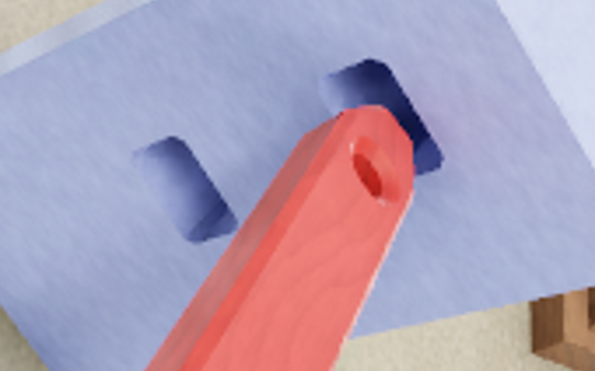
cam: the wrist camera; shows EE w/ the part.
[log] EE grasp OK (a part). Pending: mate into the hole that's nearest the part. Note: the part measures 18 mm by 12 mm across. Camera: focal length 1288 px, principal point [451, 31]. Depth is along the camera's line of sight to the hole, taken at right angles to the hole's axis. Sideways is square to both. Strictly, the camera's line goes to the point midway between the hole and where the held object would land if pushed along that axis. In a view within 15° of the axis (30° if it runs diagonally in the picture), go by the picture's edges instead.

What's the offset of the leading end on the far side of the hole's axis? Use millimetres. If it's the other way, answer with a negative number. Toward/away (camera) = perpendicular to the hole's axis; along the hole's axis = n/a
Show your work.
Leading end at [373, 138], hole at [379, 123]
Gap along the axis ≈ 1.7 mm
Pushed straight in, it lands at [378, 132]
Its miss has a component of 8.1 px farther from the camera
Scale that way ≈ 4.34 px/mm
Offset = 8.1 / 4.34 = 1.9 mm
So: +1.9

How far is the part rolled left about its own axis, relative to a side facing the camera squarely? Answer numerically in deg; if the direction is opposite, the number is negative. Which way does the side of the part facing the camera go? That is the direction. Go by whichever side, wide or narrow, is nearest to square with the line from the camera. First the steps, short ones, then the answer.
Across its leading end, its midline runs from [355, 114] to [392, 162]
Square to the camera, that would run from [346, 123] to [401, 153]
So it's rolled about 26° right
So: -26

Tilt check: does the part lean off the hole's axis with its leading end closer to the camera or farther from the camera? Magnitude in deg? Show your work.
If it were straight, the part would be seen about 45° from end-on
It's seen about 31° from end-on
Its back end leans 45 - 31 = 14° closer to the camera, so its leading end points farther from the camera
So: farther, 14 deg

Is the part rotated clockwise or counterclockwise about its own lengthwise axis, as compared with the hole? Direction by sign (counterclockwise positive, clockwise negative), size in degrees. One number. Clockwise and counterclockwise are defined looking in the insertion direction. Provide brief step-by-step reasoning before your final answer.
Across its leading end, its midline runs from [355, 114] to [392, 162]
Matched to the hole, that would run from [357, 112] to [389, 163]
So it's rolled about 6° counterclockwise
So: +6

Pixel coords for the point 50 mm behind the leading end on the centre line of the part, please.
[277, 309]

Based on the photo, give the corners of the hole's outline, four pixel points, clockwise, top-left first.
[310, 81], [380, 53], [449, 165], [378, 187]

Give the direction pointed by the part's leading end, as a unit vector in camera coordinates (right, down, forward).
[0.20, -0.37, 0.91]

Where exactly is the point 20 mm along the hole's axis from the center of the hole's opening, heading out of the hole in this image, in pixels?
[319, 190]

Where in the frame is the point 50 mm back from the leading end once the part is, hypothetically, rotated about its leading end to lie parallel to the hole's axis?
[202, 334]
